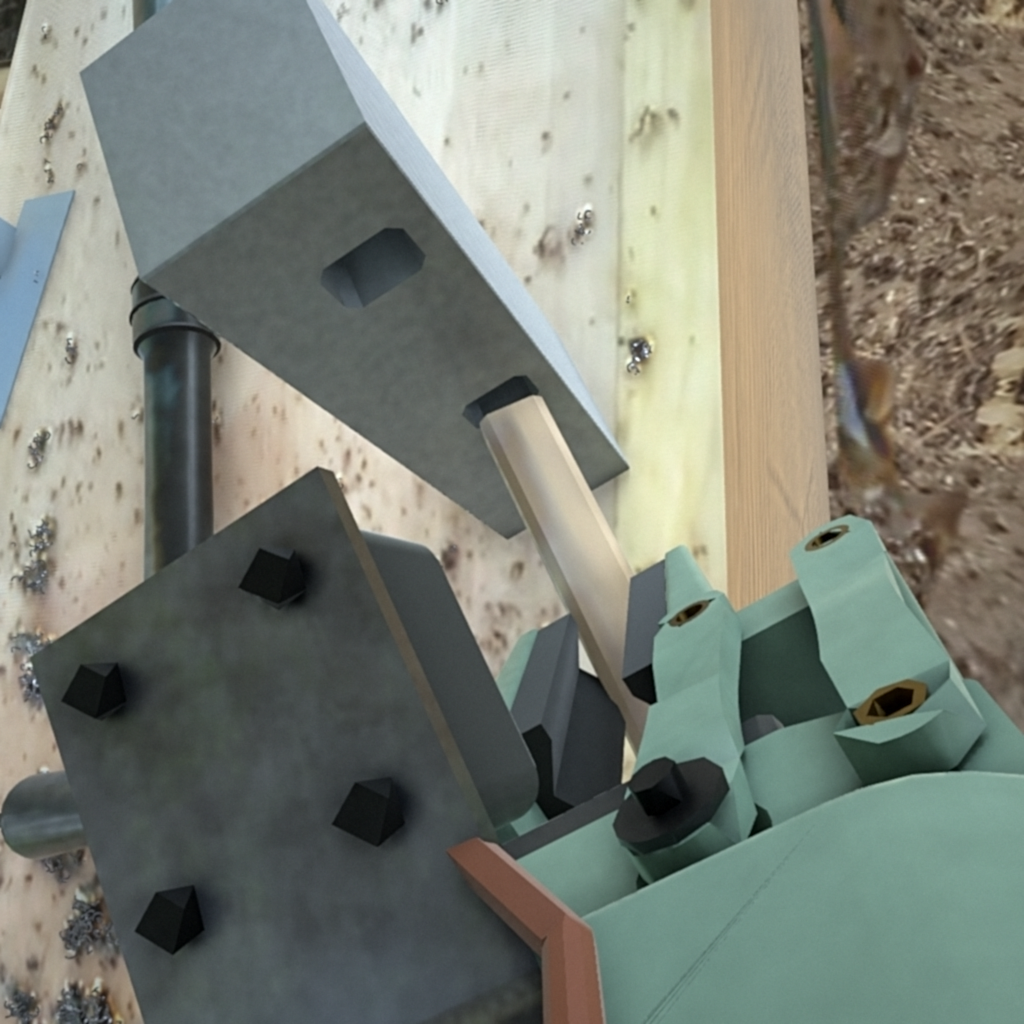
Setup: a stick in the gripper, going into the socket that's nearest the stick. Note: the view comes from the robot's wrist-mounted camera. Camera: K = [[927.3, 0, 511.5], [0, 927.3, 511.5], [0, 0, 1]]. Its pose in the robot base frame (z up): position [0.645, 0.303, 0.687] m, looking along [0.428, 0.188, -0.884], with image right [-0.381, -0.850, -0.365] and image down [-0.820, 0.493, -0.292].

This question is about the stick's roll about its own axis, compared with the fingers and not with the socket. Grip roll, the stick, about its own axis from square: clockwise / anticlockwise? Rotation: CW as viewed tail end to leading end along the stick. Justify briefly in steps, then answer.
Across its leading end, its midline runs from [481, 430] to [542, 404]
Square in the fingers, that would run from [485, 435] to [540, 399]
So it's rolled about 20° clockwise
Final answer: Clockwise

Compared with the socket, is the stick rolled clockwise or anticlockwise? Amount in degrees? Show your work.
Across its leading end, its midline runs from [481, 430] to [542, 404]
Matched to the socket, that would run from [484, 434] to [540, 400]
So it's rolled about 16° clockwise
Final answer: Clockwise, 16 deg

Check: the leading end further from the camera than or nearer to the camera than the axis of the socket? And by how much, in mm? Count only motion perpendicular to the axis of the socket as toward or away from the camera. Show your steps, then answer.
Leading end at [512, 417], socket at [500, 402]
Gap along the axis ≈ 7.2 mm
Pushed straight in, it lands at [500, 393]
Its miss has a component of 8.5 px nearer to the camera
Scale that way ≈ 2.31 px/mm
Offset = 8.5 / 2.31 = 3.7 mm
Final answer: Nearer, 3.7 mm

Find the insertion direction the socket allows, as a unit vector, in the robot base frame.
[1.00, 0.00, 0.00]

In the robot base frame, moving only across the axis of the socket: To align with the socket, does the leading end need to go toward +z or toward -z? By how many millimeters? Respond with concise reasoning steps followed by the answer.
Move to the right ≈ -0.8 mm, along [0.00, -0.99, -0.16]
Move further from the camera ≈ 3.7 mm, along [0.00, 0.16, -0.99]
z: -0.8 × -0.16 + 3.7 × -0.99 = -3.5 mm
Final answer: -z, 3.5 mm

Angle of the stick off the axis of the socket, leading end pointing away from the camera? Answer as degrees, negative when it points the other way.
0

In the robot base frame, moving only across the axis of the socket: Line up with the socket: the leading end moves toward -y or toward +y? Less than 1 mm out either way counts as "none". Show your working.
Move to the right ≈ -0.8 mm, along [0.00, -0.99, -0.16]
Move further from the camera ≈ 3.7 mm, along [0.00, 0.16, -0.99]
y: -0.8 × -0.99 + 3.7 × 0.16 = 1.4 mm
Final answer: +y
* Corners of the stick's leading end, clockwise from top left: [478, 418], [540, 391], [544, 417], [485, 442]
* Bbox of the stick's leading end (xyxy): [478, 391, 544, 442]
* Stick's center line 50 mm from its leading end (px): [607, 609]
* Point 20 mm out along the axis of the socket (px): [534, 471]
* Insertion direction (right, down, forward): [-0.38, -0.82, 0.43]
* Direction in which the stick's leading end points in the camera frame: [-0.39, -0.82, 0.42]
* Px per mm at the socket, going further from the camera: 2.3
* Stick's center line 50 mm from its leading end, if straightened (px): [606, 609]
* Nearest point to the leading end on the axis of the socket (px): [512, 426]
